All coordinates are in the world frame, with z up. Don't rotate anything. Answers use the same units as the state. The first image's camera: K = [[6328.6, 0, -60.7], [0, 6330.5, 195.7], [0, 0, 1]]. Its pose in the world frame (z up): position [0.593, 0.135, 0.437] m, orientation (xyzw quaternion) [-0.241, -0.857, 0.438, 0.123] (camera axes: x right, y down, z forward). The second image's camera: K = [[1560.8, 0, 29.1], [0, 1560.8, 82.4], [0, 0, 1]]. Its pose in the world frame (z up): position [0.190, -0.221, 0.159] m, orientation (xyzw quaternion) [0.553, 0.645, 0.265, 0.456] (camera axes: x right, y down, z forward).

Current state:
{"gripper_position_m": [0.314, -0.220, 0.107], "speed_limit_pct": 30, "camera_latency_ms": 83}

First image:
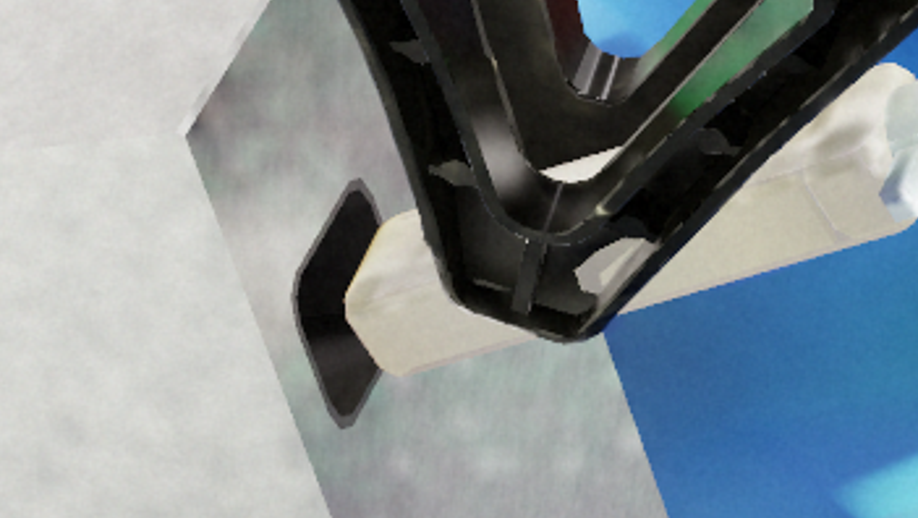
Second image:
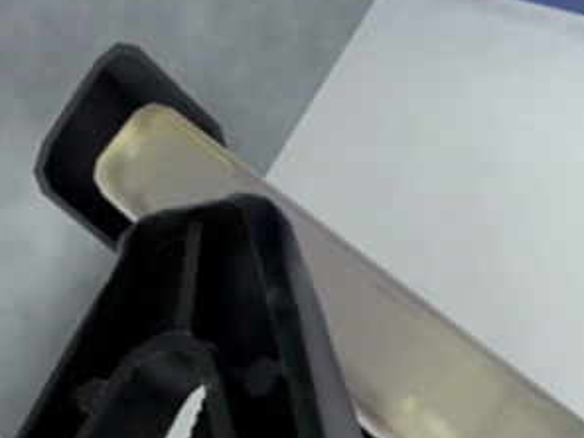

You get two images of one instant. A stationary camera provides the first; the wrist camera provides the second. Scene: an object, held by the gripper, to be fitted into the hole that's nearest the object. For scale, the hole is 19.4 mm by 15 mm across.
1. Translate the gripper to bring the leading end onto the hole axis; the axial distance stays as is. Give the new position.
[0.314, -0.220, 0.107]
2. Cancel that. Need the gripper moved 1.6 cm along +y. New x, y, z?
[0.314, -0.204, 0.107]
